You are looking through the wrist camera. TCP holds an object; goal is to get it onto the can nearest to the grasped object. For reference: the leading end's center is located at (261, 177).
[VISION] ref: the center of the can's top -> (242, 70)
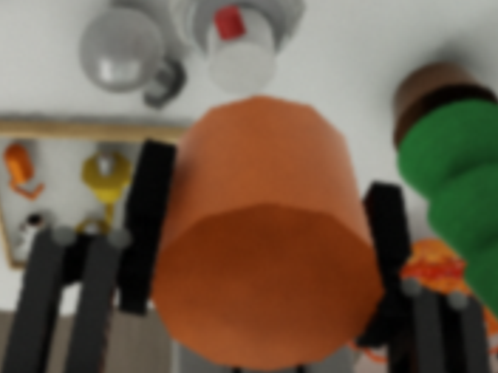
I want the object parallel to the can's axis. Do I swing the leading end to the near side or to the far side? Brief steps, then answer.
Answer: If it were straight, the object would be seen about 44° from end-on
It's seen about 34° from end-on
Its rear end leans 44 - 34 = 10° to the near side, so its leading end points to the far side
So: near side
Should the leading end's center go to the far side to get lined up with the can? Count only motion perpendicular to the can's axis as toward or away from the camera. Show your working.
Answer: Leading end at (261, 177), can at (242, 70)
Gap along the axis ≈ 38.5 mm
Pushed straight on, it lands at (252, 81)
Its miss has a component of 12.5 px to the far side
Scale that way ≈ 2.96 px/mm
Offset = 12.5 / 2.96 = 4.2 mm
So: no
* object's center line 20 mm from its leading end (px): (264, 231)
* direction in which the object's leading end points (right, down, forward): [-0.05, -0.52, 0.85]
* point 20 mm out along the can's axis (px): (246, 115)
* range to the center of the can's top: 17.9 cm
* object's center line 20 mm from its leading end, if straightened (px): (268, 243)
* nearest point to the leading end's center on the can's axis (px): (251, 165)
